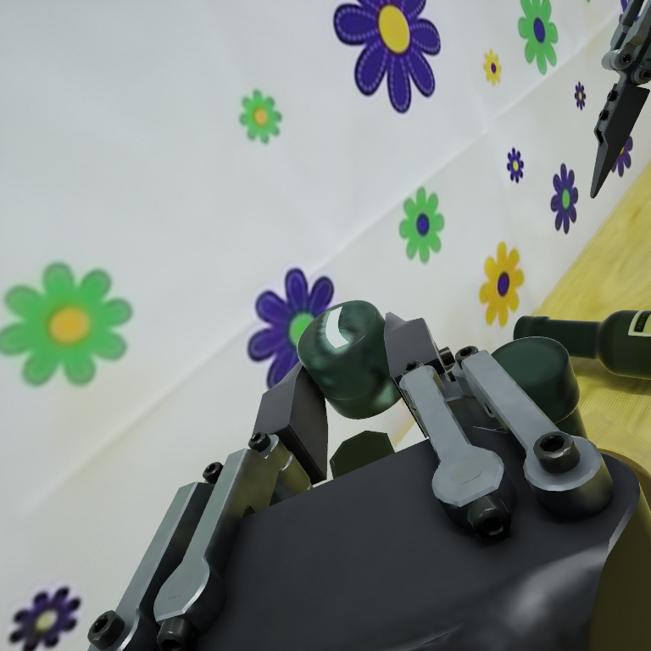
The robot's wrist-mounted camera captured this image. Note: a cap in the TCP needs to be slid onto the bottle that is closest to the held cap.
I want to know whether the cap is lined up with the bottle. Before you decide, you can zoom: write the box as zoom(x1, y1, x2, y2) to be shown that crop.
zoom(270, 250, 540, 520)
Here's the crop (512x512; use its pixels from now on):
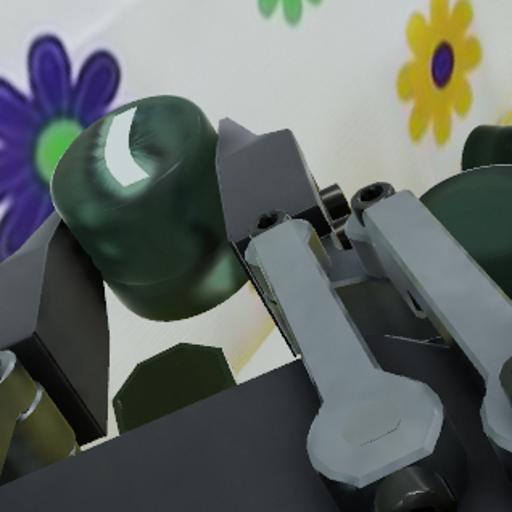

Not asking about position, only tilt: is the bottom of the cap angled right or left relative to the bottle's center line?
Right

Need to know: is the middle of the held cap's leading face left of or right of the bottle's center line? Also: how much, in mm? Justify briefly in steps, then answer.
Bottom at [194, 259], bottle at [171, 390]
Gap along the axis ≈ 23.4 mm
Pushed straight on, it lands at [241, 348]
Its miss has a component of 81.7 px right
Scale that way ≈ 5.1 px/mm
Offset = 81.7 / 5.1 = 16.0 mm
Answer: 16.0 mm right

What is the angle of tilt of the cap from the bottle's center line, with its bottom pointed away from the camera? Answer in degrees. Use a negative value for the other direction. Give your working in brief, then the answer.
If it were straight, the cap would be seen about 57° from end-on
It's seen about 52° from end-on
Its upper end leans 57 - 52 = 5° closer to the camera, so its bottom points farther from the camera
Answer: 5
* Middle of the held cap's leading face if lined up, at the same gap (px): [120, 302]
